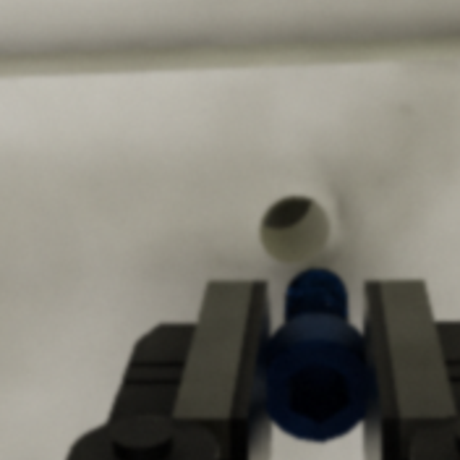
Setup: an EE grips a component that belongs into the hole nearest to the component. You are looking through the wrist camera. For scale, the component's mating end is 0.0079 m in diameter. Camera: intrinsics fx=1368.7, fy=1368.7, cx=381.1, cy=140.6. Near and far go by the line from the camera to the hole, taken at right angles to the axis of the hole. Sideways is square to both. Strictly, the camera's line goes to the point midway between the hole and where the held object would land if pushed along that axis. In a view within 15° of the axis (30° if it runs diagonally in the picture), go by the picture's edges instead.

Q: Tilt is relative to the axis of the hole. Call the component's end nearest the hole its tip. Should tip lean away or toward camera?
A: toward

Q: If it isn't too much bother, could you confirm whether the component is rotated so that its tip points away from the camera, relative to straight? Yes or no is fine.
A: Yes

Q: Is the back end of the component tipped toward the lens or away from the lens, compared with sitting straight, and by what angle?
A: Toward the lens, 3.8°

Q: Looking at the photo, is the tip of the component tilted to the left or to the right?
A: To the right.

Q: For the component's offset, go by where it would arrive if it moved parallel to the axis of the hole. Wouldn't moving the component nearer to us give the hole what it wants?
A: Yes
